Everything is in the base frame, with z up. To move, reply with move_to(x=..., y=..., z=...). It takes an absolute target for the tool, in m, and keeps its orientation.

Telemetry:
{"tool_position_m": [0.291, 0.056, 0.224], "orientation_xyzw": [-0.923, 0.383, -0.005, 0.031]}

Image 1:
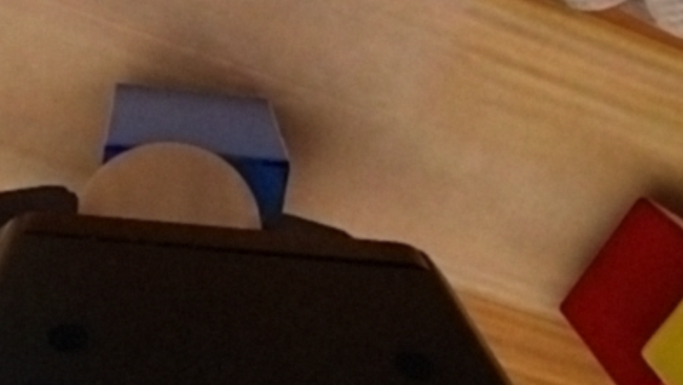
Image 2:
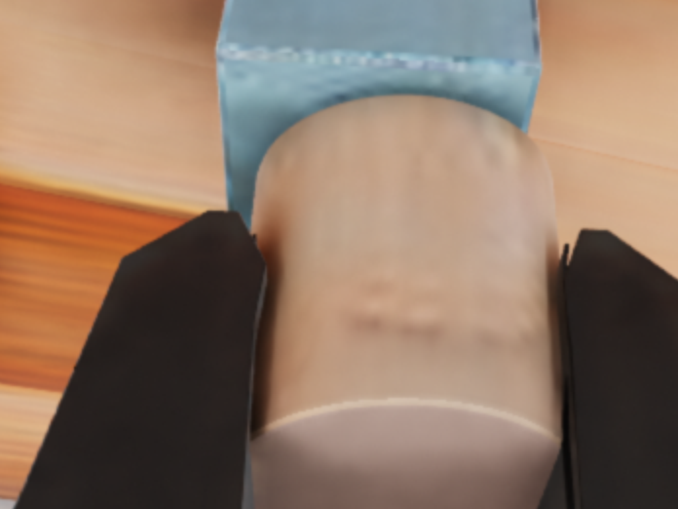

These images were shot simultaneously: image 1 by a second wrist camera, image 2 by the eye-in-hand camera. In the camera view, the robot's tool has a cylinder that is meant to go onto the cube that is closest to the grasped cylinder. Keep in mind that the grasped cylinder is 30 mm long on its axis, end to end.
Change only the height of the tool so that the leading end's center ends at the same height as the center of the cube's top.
move_to(x=0.291, y=0.056, z=0.224)
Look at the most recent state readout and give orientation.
[-0.923, 0.383, -0.005, 0.031]
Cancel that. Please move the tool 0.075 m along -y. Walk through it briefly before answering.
Now at [0.291, 0.056, 0.224]
Move by [0.000, -0.075, 0.000]
x: 0.291 + 0.000 = 0.291
y: 0.056 - 0.075 = -0.019
z: 0.224 + 0.000 = 0.224
=> move_to(x=0.291, y=-0.019, z=0.224)
